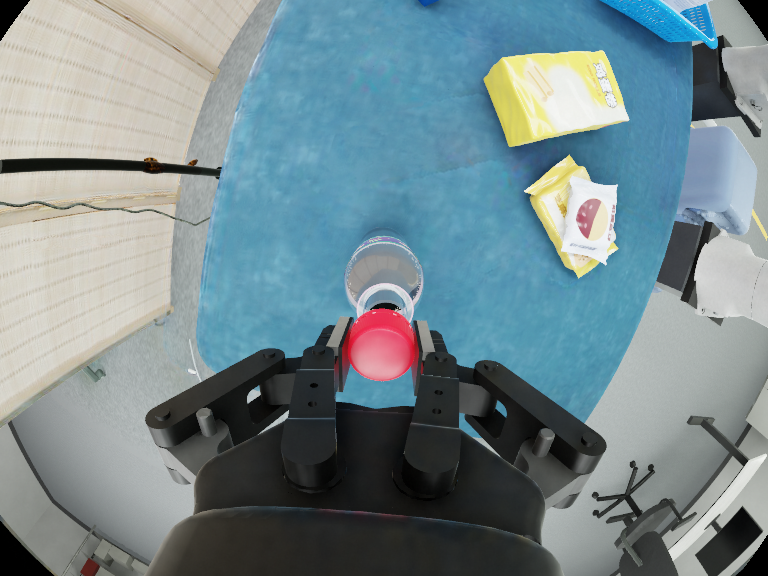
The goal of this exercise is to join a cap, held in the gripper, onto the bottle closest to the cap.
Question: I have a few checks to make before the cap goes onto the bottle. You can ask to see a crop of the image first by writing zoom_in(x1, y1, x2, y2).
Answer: zoom_in(330, 280, 440, 390)
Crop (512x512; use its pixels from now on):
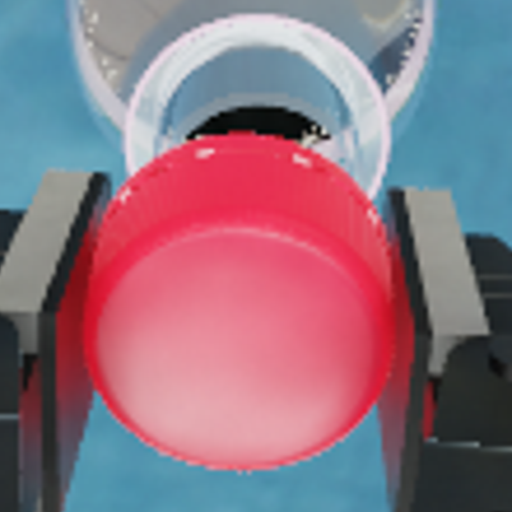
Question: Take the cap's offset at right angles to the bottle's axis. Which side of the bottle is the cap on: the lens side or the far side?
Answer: the far side
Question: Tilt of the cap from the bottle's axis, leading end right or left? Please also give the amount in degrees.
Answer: Right, 2°
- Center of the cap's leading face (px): (242, 266)
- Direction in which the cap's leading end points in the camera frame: [0.02, -0.35, 0.94]
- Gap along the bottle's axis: 16 mm
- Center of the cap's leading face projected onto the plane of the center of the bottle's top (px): (242, 206)
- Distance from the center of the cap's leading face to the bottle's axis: 2 mm
